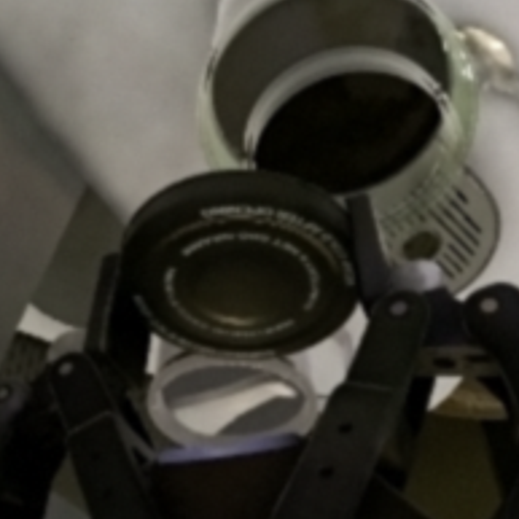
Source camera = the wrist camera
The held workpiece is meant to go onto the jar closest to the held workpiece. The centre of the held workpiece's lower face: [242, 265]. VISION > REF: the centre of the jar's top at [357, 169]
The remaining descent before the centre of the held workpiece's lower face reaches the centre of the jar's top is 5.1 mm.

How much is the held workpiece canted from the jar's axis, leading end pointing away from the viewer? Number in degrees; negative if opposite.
-6
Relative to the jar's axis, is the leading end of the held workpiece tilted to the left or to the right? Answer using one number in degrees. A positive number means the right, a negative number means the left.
1
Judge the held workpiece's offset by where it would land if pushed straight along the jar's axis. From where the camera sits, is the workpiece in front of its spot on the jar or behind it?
behind
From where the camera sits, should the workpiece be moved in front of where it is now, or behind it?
in front
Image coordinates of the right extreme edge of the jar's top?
[466, 153]
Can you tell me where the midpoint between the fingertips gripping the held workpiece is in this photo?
[242, 233]
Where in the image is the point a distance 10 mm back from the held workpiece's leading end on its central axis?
[241, 291]
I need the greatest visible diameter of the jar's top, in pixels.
227 px
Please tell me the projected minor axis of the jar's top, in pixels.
193 px
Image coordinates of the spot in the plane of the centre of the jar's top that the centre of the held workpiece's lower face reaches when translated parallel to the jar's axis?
[243, 254]
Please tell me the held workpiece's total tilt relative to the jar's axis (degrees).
6 degrees
